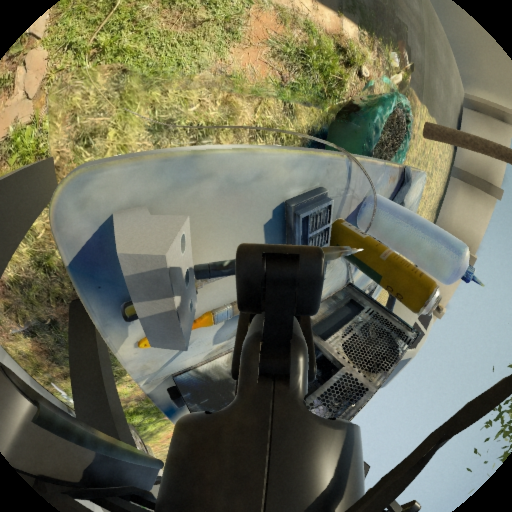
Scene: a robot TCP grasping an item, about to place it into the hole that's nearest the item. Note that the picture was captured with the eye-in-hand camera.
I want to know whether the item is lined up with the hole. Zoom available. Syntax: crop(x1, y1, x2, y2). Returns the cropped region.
crop(150, 230, 250, 330)
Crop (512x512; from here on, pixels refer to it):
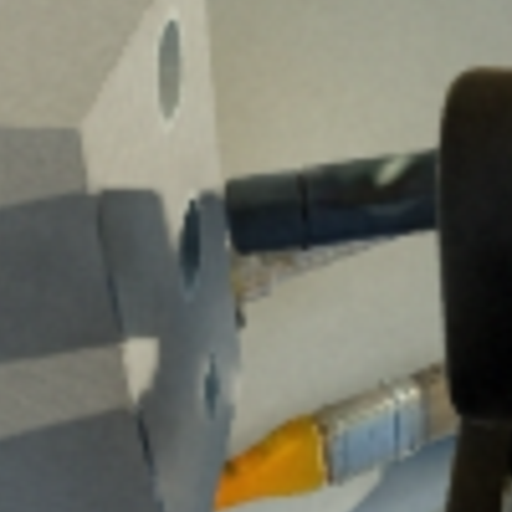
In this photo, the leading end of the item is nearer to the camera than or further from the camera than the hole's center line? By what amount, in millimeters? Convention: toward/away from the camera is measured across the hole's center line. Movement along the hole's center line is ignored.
Can't tell exactly from this view: somewhere between 2.0 mm nearer and 12.0 mm further. I'd look again from closer, or from another side.
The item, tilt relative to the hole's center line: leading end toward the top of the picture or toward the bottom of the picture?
down
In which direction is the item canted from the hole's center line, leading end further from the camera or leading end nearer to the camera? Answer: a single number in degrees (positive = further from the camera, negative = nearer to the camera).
-5
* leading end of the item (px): (227,218)
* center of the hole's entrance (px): (190,245)
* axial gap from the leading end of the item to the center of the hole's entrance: 4.9 mm
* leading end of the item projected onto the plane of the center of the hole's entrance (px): (195,216)
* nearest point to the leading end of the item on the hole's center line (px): (223,247)
